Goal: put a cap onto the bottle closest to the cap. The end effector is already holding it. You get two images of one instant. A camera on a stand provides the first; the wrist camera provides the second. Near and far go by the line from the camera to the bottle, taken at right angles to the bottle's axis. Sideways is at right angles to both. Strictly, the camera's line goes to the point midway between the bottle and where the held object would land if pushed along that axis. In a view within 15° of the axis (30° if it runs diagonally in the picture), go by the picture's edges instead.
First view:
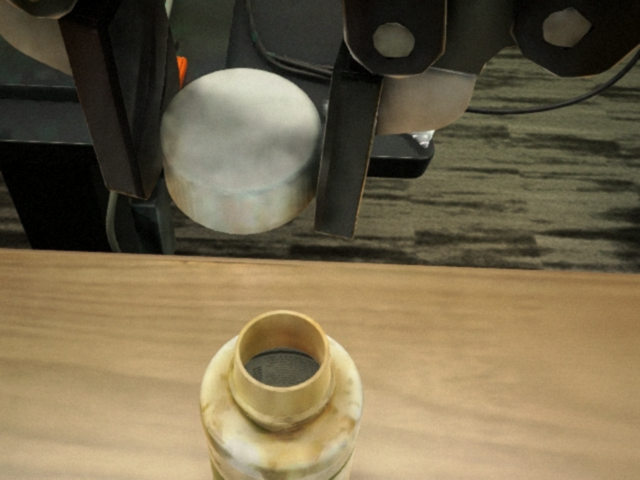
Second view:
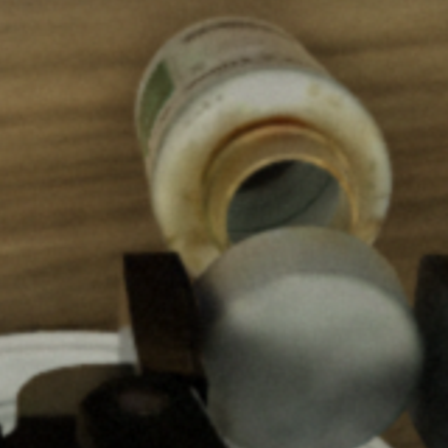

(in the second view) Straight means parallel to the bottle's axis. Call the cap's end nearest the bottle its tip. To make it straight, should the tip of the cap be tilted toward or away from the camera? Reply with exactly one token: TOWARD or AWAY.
AWAY
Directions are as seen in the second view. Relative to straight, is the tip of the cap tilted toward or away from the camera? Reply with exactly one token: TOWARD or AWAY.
TOWARD
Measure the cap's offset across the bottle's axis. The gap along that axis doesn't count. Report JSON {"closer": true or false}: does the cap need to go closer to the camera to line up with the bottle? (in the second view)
{"closer": false}
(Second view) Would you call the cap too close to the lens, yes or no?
Yes
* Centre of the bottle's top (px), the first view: (282, 348)
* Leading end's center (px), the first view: (243, 168)
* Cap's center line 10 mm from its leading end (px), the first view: (241, 133)
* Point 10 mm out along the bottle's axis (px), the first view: (282, 324)
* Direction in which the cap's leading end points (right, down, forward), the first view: [-0.06, 0.50, 0.87]
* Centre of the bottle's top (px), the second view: (289, 220)
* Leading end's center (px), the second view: (291, 323)
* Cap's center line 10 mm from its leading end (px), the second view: (307, 367)
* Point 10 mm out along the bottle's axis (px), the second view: (298, 238)
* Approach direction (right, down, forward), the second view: [0.03, -0.31, 0.95]
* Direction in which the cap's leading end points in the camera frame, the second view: [-0.02, -0.48, 0.87]
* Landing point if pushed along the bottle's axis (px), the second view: (242, 209)
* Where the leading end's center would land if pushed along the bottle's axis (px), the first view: (252, 336)
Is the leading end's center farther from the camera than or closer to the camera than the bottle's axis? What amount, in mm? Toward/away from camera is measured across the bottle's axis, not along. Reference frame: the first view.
4 mm farther
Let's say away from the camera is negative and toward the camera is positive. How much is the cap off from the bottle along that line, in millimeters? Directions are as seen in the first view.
-4 mm
